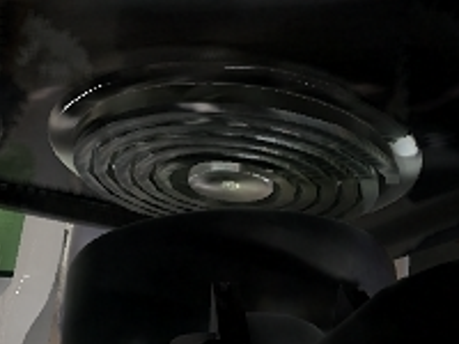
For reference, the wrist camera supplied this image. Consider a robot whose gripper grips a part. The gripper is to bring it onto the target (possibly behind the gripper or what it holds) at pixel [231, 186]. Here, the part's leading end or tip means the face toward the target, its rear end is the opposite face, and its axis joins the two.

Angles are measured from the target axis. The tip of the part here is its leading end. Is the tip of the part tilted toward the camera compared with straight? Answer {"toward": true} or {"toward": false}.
{"toward": false}

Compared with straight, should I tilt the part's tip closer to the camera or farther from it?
Closer to the camera.

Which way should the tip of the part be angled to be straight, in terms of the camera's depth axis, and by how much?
Toward the camera, 6°

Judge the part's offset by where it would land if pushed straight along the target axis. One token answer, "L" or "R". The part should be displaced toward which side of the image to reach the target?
L

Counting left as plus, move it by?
4.4 mm

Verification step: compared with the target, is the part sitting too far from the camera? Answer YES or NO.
YES

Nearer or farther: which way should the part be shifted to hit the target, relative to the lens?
Nearer

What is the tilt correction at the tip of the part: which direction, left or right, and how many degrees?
Right, 7°

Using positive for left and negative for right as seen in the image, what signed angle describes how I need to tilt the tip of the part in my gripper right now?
-7°
